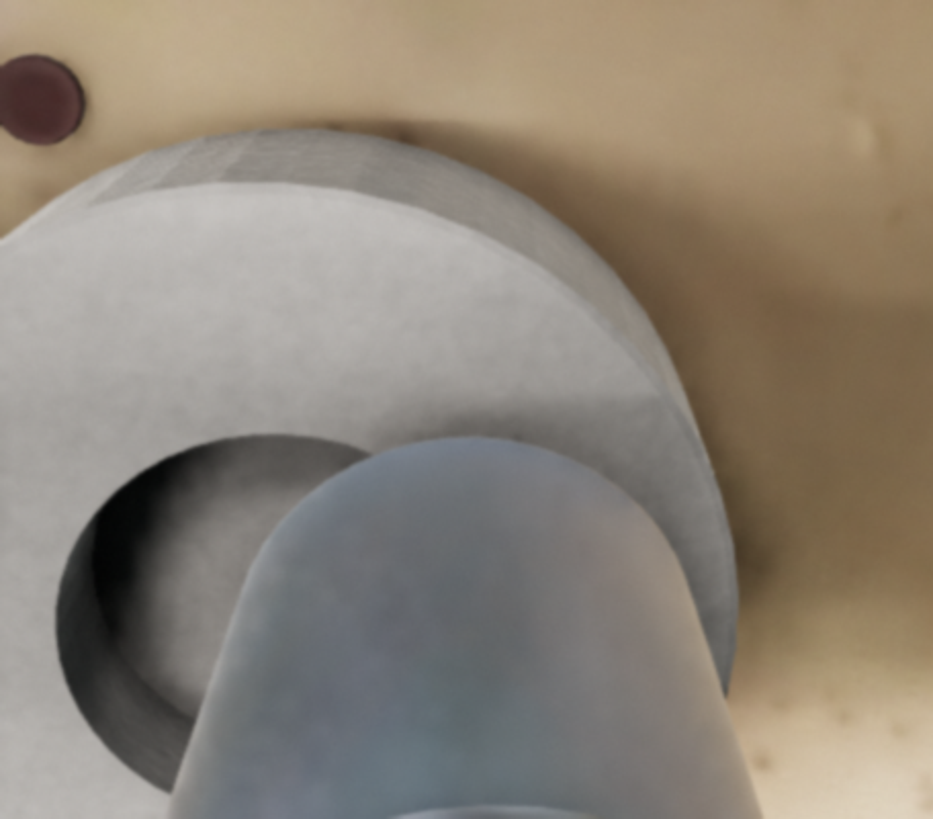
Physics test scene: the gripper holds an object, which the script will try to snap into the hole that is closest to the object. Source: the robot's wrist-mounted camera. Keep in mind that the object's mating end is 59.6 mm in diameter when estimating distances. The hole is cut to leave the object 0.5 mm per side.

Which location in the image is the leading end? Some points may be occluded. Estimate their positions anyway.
(468, 640)

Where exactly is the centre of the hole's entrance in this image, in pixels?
(284, 638)

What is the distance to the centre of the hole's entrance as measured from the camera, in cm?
21.1 cm

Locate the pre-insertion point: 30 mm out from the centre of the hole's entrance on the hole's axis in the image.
(250, 763)

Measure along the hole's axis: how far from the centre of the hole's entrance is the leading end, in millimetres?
10.2 mm

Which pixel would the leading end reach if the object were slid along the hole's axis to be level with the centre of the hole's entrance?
(469, 603)

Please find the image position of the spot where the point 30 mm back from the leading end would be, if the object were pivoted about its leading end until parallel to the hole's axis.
(464, 771)

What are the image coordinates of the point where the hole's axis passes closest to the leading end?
(274, 676)

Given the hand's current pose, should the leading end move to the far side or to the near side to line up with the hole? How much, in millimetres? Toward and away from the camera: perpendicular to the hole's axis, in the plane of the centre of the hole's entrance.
far side, 9.0 mm

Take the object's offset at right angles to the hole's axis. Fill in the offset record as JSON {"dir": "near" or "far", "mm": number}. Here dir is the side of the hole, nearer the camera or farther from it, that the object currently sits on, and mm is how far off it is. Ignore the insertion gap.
{"dir": "near", "mm": 9.0}

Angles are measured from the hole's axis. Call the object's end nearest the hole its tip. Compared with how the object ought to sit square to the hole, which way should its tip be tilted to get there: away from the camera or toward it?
Toward it

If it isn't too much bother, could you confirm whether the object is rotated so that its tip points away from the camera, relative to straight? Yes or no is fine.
Yes

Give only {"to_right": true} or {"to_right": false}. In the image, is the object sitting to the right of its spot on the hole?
{"to_right": true}

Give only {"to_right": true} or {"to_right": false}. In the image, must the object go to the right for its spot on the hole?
{"to_right": false}
